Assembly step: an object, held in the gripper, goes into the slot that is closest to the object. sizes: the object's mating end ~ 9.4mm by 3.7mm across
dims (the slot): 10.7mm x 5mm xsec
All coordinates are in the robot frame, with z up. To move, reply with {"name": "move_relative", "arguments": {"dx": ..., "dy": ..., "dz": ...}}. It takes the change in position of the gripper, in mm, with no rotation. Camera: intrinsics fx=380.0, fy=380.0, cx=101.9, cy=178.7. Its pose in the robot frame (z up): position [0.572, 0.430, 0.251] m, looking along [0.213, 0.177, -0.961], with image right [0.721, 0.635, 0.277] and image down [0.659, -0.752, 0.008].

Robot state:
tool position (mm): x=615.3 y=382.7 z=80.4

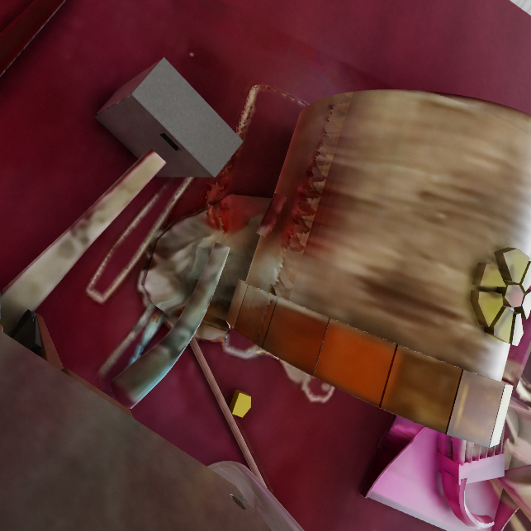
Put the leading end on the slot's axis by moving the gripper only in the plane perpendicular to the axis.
{"name": "move_relative", "arguments": {"dx": 0.9, "dy": 0.0, "dz": -1.5}}
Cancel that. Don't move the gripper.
{"name": "move_relative", "arguments": {"dx": 0.0, "dy": 0.0, "dz": 0.0}}
